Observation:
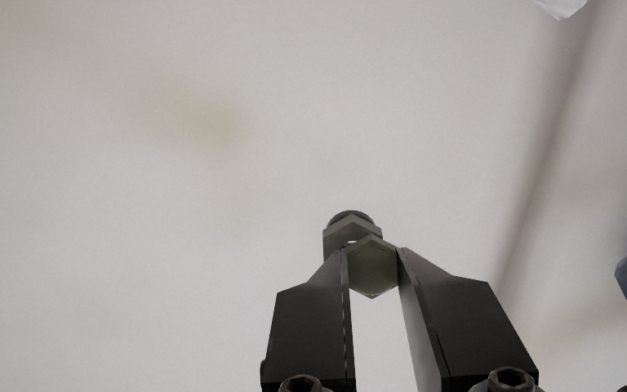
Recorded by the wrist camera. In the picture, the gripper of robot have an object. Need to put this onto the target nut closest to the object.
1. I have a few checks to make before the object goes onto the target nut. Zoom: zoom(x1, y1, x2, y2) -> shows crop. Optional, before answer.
zoom(270, 170, 430, 330)
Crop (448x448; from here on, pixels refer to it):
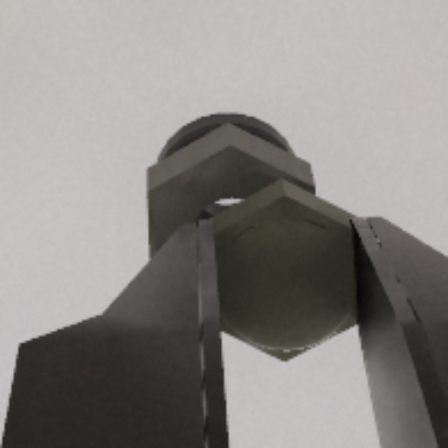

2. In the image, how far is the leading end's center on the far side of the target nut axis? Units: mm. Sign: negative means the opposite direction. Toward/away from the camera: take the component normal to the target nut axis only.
1.5

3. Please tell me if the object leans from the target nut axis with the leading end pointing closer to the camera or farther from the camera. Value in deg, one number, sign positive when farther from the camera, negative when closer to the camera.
0
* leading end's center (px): x=281, y=257
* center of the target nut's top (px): x=233, y=237
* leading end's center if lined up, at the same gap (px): x=234, y=247
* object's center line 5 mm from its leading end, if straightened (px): x=286, y=286
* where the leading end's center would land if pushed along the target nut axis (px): x=279, y=247
